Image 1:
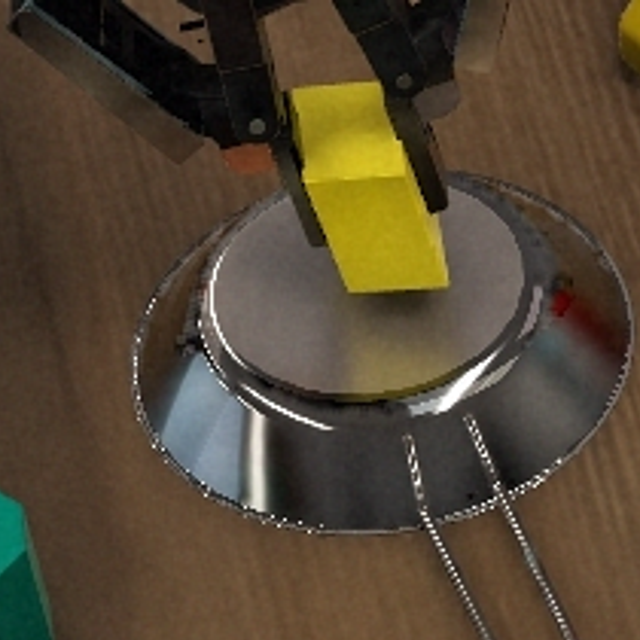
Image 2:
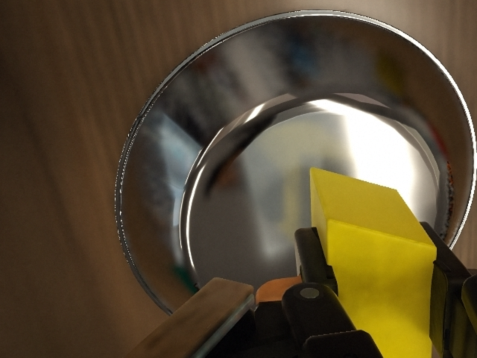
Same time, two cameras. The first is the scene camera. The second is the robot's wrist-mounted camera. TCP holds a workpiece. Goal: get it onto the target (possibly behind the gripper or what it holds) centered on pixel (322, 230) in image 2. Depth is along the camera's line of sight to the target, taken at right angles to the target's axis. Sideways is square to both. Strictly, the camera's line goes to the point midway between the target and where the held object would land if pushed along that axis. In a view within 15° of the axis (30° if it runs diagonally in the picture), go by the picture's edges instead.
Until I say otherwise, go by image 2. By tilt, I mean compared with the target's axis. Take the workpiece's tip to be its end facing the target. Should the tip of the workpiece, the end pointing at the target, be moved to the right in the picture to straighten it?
No

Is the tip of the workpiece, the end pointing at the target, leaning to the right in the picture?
Yes

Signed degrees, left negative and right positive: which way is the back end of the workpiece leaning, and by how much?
-7°

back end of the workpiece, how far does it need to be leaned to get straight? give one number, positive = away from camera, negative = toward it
+9°

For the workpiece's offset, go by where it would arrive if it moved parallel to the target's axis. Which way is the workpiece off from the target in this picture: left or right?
right

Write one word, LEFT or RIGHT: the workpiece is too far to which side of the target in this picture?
RIGHT
